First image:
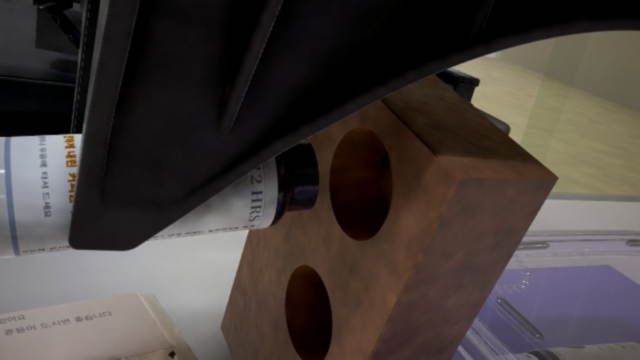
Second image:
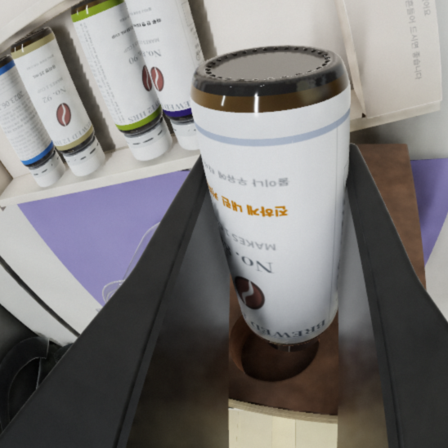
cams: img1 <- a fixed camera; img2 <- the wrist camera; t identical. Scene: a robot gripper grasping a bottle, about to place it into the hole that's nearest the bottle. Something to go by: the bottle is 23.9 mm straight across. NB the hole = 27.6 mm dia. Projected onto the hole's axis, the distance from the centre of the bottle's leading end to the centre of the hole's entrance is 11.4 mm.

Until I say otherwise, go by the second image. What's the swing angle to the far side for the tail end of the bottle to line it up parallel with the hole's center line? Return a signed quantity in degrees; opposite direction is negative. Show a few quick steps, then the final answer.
If it were straight, the bottle would be seen about 24° from end-on
It's seen about 30° from end-on
Its tail end leans 30 - 24 = 6° to the far side, so its leading end points to the near side
Answer: -6
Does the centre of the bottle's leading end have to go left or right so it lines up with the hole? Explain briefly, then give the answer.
Leading end at (291, 323), hole at (273, 339)
Gap along the axis ≈ 11.4 mm
Pushed straight in, it lands at (295, 337)
Its miss has a component of 21.6 px right
Scale that way ≈ 3.33 px/mm
Offset = 21.6 / 3.33 = 6.5 mm
Answer: left
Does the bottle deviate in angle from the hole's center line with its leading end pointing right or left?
left
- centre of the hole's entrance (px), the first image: (358, 184)
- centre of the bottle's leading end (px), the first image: (304, 173)
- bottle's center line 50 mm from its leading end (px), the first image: (83, 190)
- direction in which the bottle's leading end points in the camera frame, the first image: [0.91, -0.08, 0.40]
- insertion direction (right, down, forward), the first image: [0.87, 0.00, 0.50]
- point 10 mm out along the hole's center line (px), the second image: (267, 327)
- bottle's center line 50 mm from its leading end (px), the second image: (277, 175)
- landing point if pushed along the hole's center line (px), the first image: (344, 174)
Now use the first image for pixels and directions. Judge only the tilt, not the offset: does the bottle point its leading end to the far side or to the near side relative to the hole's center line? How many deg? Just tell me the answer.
near side, 6 degrees
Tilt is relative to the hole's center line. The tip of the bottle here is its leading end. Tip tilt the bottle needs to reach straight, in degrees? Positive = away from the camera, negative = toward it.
+6°
